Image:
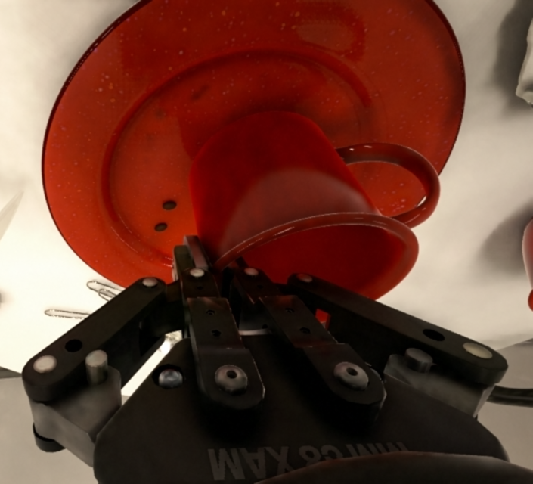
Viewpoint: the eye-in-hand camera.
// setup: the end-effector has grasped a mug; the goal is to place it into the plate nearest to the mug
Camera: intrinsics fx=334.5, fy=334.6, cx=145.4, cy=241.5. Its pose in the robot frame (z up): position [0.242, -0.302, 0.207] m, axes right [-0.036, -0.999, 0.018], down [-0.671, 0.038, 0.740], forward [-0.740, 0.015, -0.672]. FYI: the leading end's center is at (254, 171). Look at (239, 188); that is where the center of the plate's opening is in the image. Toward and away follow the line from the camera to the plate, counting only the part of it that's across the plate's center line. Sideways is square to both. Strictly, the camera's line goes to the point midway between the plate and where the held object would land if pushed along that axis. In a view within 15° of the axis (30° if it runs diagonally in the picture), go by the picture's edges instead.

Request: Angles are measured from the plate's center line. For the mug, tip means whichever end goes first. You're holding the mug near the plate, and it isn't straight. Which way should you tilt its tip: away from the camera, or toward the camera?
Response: away
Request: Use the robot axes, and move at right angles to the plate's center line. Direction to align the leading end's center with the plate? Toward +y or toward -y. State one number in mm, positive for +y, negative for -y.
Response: 2.9
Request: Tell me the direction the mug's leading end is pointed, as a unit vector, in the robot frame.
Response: [0.05, 0.03, -1.00]
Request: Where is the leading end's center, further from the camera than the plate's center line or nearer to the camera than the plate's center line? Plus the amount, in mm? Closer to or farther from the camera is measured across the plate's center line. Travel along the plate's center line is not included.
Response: nearer, 18.3 mm
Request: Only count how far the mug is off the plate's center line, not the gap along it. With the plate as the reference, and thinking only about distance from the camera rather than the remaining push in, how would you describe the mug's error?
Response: Closer to the camera than the target
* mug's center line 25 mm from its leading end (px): (266, 200)
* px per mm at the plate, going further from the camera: 1.1
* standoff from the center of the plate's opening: 10.5 mm
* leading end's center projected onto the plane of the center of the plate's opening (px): (250, 161)
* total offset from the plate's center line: 21.7 mm
